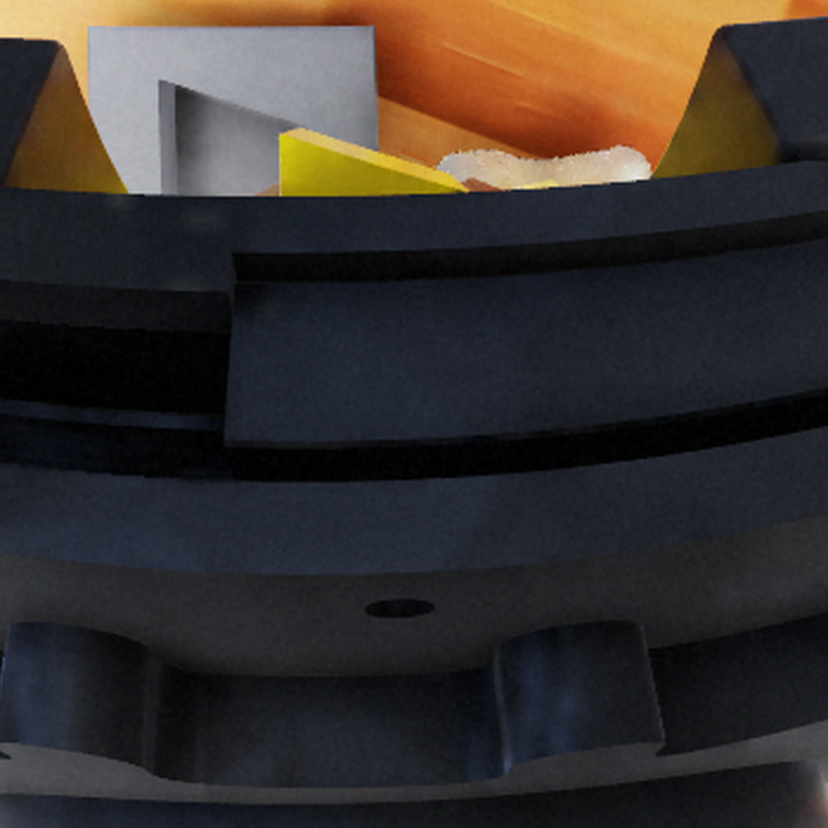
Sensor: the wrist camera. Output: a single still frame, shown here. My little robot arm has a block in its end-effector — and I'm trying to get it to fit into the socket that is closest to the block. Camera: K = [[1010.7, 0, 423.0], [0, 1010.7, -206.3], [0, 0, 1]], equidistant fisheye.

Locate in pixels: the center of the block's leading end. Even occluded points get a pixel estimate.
(378, 257)
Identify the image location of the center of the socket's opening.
(234, 202)
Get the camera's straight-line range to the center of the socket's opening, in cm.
21.4 cm
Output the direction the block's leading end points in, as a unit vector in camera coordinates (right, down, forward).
[-0.05, 0.30, 0.95]
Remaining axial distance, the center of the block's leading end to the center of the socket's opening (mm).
Hard to tell from nearly end-on: probably 10 to 33 mm. A look from the side would settle it.
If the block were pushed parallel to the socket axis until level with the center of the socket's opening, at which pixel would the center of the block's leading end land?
(375, 226)
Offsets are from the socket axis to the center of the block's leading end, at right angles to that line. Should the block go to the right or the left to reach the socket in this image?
The left
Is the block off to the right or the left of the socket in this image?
The right
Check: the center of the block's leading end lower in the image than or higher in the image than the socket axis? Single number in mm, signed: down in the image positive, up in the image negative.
4.6
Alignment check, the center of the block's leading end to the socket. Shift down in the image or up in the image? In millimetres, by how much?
Up, 4.6 mm
